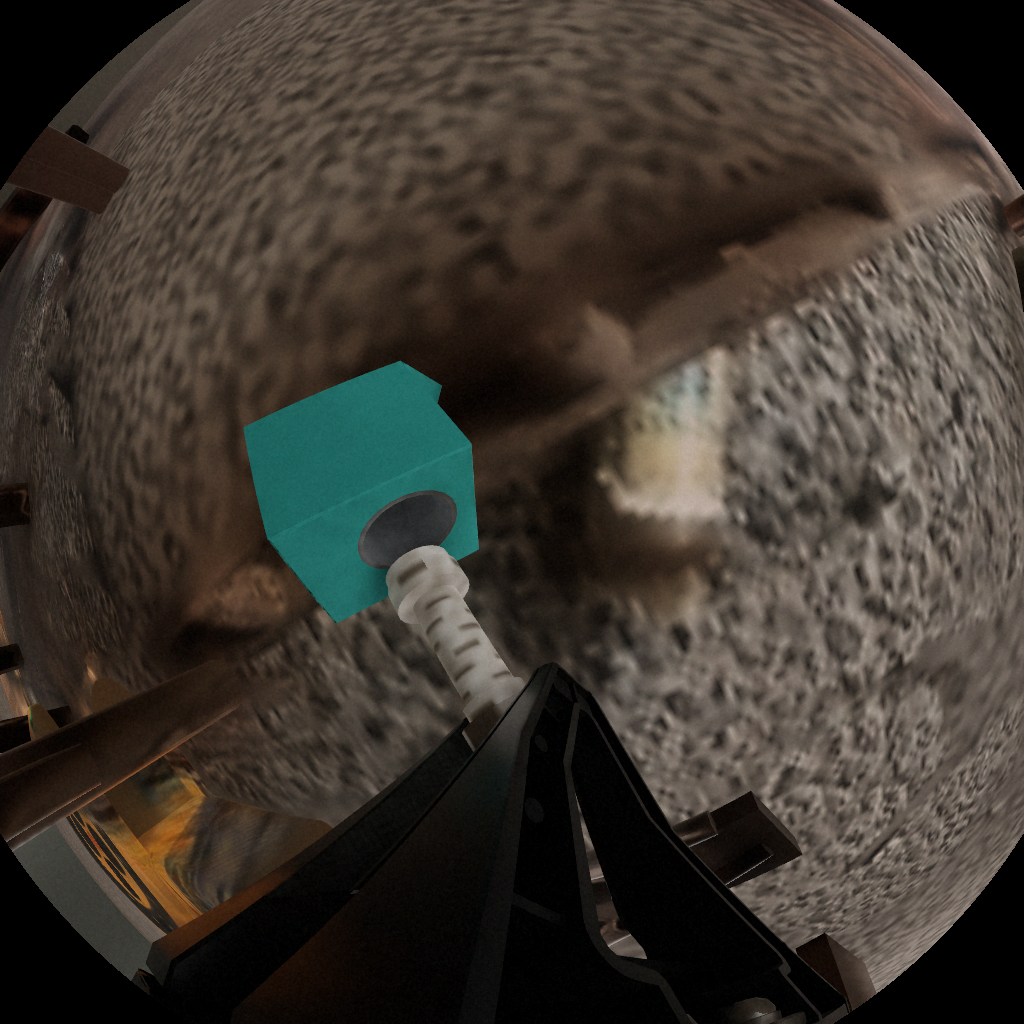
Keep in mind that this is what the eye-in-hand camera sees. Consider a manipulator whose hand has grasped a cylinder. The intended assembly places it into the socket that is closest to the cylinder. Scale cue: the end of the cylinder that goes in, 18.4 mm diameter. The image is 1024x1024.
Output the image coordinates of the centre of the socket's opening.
(409, 532)
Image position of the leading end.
(416, 568)
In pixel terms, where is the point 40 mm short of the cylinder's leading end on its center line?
(501, 709)
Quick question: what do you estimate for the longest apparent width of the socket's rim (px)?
98 px
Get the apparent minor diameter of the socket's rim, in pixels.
58 px
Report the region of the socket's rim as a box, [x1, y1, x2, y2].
[363, 494, 452, 565]
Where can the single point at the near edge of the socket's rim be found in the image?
(393, 504)
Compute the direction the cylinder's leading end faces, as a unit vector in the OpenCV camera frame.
[-0.53, -0.66, 0.54]
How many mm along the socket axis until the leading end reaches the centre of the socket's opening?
4.4 mm
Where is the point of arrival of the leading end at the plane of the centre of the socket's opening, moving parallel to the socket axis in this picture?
(409, 555)
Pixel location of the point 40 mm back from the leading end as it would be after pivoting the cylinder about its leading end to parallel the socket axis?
(505, 708)
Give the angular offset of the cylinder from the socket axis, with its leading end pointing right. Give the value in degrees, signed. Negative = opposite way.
1
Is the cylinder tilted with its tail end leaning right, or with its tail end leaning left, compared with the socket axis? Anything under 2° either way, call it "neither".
neither
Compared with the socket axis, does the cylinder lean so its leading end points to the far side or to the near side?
far side
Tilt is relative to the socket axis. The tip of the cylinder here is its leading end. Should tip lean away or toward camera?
toward
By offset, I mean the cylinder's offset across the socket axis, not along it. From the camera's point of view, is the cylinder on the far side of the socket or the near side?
The far side
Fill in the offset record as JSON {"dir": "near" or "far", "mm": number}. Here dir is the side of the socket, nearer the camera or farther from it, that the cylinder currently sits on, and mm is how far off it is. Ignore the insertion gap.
{"dir": "far", "mm": 8.6}
